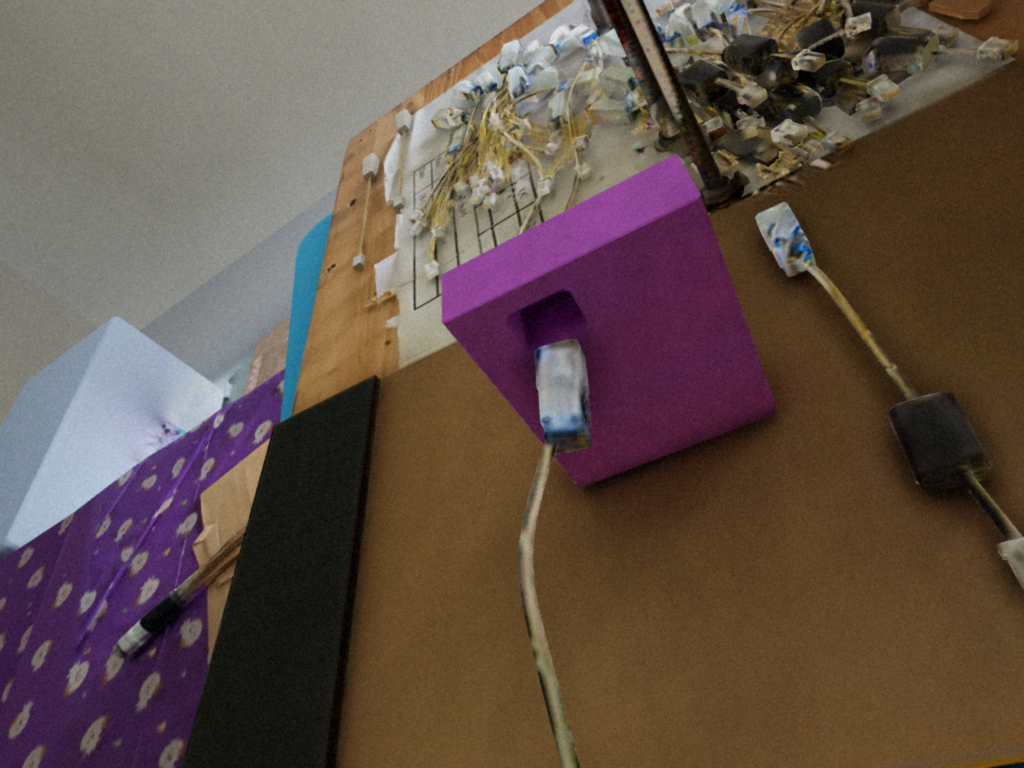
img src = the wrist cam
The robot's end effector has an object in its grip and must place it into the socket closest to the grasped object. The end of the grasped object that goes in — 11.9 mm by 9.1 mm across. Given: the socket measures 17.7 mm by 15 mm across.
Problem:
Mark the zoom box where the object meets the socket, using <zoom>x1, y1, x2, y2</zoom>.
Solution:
<zoom>410, 250, 680, 520</zoom>
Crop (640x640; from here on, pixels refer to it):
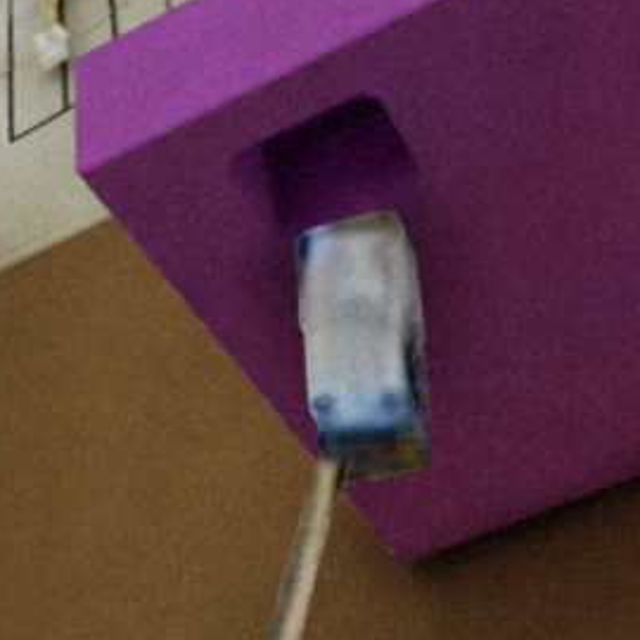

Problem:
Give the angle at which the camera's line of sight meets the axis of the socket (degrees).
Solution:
40

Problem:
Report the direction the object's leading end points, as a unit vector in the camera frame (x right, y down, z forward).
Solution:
[-0.04, -0.75, 0.66]

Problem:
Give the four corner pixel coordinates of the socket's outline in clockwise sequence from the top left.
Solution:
(219,160), (372,87), (430,183), (284,250)

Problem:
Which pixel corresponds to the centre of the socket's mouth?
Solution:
(326,172)

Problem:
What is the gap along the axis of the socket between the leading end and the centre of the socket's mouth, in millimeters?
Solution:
1.3

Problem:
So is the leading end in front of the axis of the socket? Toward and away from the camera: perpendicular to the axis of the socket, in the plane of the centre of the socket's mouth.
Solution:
No

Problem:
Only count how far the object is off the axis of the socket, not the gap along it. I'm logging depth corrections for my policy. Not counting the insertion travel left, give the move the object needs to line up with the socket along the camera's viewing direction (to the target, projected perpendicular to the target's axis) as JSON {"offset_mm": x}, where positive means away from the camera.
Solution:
{"offset_mm": -9.5}

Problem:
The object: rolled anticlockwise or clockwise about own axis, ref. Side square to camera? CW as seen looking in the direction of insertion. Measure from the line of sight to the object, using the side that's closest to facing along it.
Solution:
Anticlockwise

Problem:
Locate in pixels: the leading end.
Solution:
(354,242)

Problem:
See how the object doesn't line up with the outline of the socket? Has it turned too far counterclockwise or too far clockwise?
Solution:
clockwise

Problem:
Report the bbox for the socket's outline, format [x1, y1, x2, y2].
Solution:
[219, 87, 430, 250]

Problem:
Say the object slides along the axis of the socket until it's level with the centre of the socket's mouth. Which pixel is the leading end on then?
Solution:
(353,234)

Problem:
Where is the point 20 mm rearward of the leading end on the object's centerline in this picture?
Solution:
(373,383)

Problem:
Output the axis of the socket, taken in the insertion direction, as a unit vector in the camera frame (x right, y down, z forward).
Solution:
[-0.09, -0.70, 0.70]

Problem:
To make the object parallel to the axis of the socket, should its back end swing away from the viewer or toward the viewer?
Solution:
Toward

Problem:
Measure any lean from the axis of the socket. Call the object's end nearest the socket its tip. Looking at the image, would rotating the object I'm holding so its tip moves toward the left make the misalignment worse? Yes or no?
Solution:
No

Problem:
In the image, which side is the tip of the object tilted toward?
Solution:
Right
